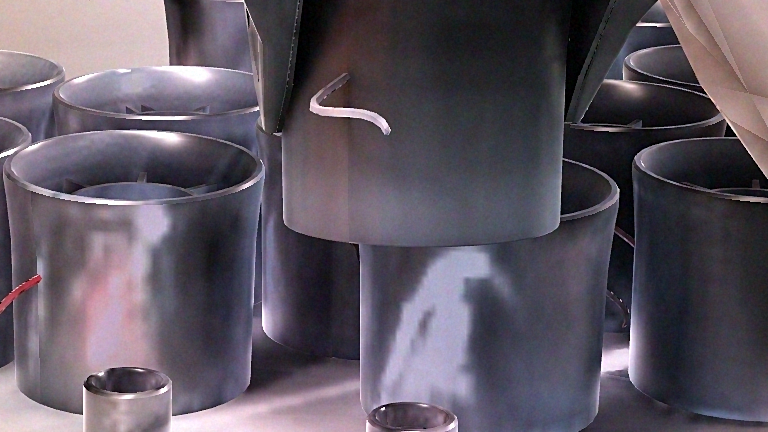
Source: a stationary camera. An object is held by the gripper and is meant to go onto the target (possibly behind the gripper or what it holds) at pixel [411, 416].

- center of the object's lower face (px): [421, 221]
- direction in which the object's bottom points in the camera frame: [-0.01, 0.98, 0.18]
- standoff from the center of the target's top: 41.3 mm
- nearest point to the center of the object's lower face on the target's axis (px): [418, 213]
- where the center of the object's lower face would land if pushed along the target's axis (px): [414, 426]
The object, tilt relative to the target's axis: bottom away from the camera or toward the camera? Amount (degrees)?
6° toward
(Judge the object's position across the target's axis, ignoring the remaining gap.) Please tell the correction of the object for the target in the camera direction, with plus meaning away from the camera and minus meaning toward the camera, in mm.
+5.7 mm
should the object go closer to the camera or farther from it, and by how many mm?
farther from the camera, 5.7 mm
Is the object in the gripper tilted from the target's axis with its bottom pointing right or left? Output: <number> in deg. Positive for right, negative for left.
1
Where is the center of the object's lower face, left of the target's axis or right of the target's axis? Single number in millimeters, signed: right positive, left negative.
0.6
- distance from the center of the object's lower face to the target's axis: 5.8 mm
